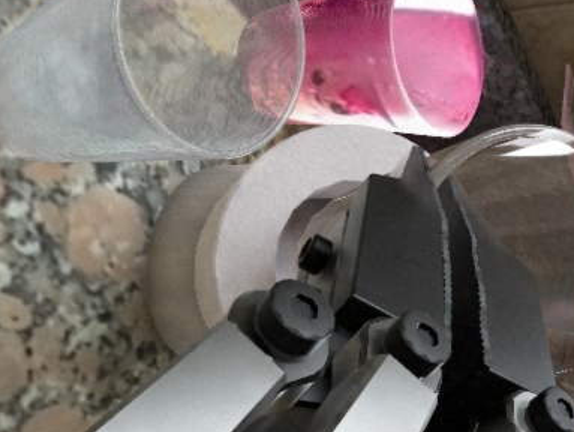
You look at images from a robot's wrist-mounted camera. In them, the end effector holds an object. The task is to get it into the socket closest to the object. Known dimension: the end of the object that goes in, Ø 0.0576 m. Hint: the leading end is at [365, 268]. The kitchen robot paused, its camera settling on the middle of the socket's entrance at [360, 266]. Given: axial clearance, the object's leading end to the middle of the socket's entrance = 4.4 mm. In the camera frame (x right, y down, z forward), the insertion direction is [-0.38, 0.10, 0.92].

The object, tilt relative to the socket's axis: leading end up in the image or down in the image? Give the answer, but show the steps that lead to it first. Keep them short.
Leading end at [365, 268]
50 mm back along its center line: [438, 279]
If it were straight, that would be at [440, 259]
The difference has a component of 20.0 px down in the image
At about 3.98 px/mm, that's 20.0 / 3.98 = 5.0 mm
Its tail end leans asin(5.0 / 50) = 6° that way, so its leading end points up in the image
Final answer: Up
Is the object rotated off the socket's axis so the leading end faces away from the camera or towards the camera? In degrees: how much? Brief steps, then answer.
If it were straight, the object would be seen about 22° from end-on
It's seen about 22° from end-on
Its tail end leans 22 - 22 = 0°
Final answer: 0°
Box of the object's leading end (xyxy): [291, 193, 433, 342]
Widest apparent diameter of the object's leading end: 151 px
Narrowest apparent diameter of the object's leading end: 139 px
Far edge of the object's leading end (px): [433, 259]
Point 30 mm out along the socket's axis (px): [398, 261]
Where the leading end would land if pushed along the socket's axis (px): [360, 268]
